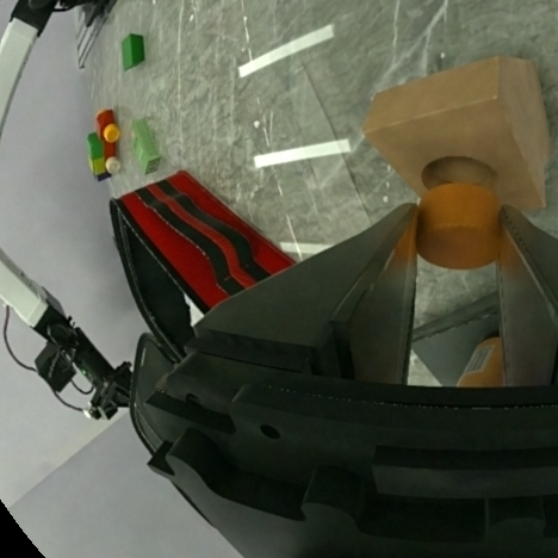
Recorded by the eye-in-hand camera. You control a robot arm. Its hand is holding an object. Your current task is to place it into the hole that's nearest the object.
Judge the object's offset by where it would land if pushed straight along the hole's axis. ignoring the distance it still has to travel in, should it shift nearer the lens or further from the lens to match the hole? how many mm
further from the lens, 6.1 mm

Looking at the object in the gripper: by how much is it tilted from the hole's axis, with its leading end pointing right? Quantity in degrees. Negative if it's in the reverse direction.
-4

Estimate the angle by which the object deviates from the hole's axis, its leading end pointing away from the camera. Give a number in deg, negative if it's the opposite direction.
6

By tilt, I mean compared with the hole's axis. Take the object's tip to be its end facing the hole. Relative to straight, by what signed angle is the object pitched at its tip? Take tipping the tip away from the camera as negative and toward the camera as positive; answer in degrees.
-6°

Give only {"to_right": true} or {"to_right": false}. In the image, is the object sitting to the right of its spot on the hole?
{"to_right": true}

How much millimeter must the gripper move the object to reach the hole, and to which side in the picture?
1.3 mm to the left

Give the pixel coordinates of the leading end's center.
(460, 210)

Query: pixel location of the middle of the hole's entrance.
(460, 181)

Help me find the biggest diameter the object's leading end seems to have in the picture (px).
85

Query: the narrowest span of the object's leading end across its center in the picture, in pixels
51

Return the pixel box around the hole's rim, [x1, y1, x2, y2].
[421, 155, 500, 202]

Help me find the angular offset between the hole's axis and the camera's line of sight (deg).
55

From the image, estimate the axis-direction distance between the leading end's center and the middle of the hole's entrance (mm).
16.2

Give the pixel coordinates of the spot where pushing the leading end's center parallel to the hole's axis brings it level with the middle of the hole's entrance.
(465, 171)
